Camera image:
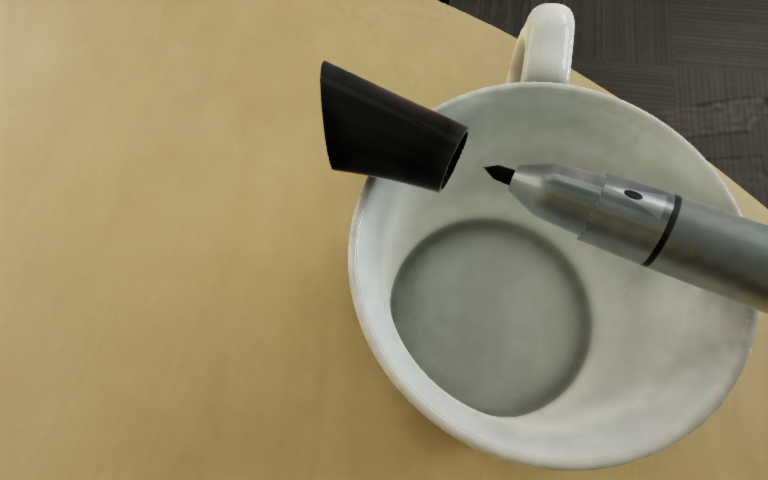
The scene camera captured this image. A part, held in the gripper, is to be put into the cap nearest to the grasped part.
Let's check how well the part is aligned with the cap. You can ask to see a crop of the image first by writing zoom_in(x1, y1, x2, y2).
zoom_in(390, 30, 610, 250)
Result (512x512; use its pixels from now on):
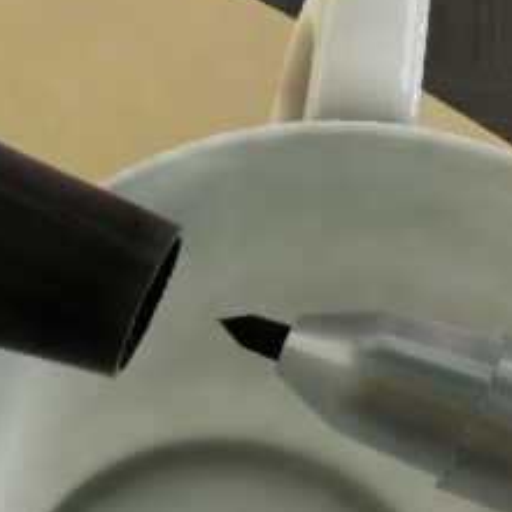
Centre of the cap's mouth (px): (149, 304)
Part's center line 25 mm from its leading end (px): (482, 415)
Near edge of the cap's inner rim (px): (140, 301)
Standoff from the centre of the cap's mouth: 7 mm
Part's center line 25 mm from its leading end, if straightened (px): (469, 431)
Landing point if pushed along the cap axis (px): (153, 291)
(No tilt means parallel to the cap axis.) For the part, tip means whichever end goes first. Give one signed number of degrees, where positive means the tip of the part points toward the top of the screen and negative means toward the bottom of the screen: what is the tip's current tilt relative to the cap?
-4
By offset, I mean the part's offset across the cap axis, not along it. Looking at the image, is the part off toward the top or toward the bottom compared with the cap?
It's off toward the top of the image.
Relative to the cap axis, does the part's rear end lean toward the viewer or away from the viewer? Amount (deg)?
Toward, 6°
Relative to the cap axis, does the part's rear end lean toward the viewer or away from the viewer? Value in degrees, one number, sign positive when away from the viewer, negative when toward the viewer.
-6
